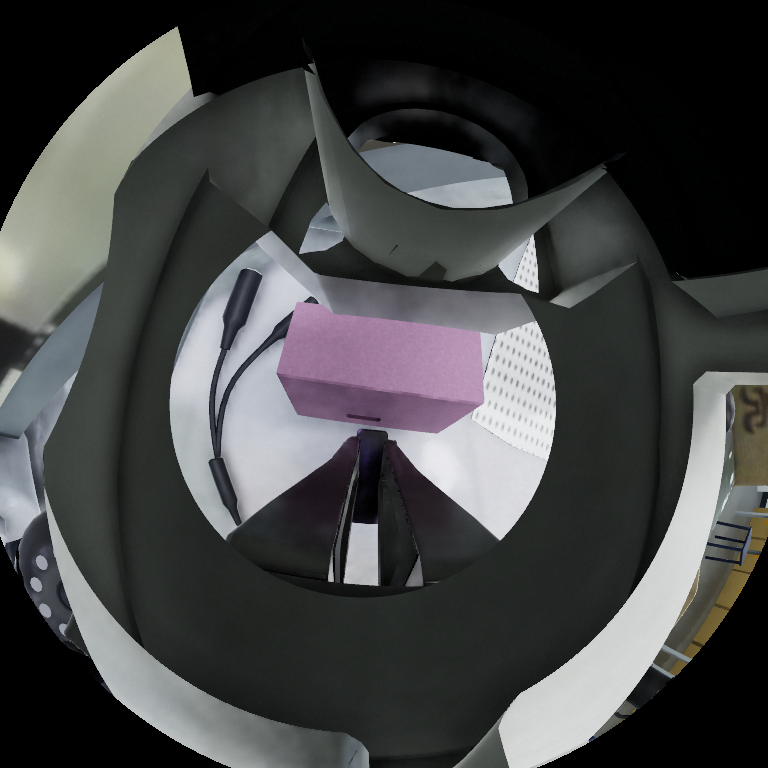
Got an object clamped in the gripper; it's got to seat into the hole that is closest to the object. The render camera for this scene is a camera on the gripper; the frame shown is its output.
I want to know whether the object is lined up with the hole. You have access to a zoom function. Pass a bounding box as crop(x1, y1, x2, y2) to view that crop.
crop(290, 380, 460, 550)
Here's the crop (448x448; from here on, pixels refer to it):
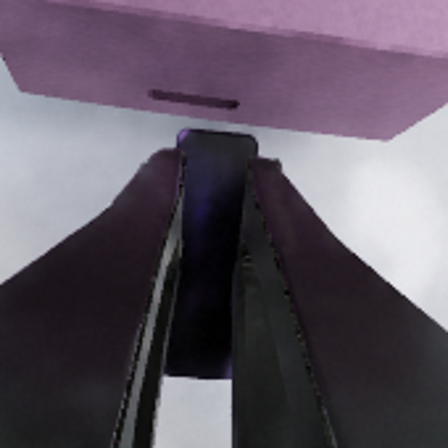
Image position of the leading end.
(218, 131)
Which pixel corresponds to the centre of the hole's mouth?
(193, 100)
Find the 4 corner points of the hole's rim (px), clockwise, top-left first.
(148, 88), (241, 101), (236, 110), (147, 98)
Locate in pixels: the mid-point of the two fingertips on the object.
(213, 186)
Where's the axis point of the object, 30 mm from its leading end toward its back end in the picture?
(200, 322)
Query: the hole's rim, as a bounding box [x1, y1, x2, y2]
[147, 88, 241, 110]
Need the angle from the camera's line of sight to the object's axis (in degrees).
86°
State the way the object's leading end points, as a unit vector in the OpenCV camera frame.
[0.09, -0.97, 0.22]
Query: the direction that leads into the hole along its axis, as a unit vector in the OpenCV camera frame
[0.10, -0.92, 0.38]
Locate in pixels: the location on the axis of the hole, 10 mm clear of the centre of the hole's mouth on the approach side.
(185, 161)
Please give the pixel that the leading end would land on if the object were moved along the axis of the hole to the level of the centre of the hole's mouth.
(221, 100)
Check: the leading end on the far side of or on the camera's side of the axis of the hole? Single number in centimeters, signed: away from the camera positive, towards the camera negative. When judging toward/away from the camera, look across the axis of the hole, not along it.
-0.20
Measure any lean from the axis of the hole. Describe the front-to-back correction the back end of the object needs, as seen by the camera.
Leaning toward the camera
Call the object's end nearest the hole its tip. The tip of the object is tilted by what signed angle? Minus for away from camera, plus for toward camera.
+9°
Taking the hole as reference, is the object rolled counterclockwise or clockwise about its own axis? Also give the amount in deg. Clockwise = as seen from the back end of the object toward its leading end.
Counterclockwise, 3°
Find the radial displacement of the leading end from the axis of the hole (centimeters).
0.49 cm
